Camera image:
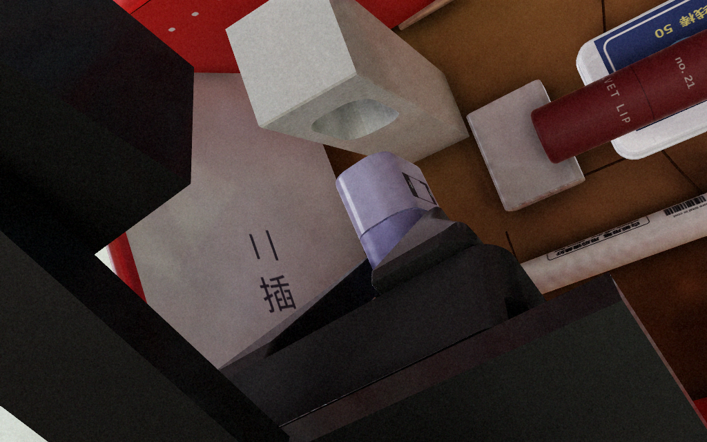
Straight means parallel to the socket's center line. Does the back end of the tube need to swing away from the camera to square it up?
Yes
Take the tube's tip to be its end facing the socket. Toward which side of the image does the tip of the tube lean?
Left
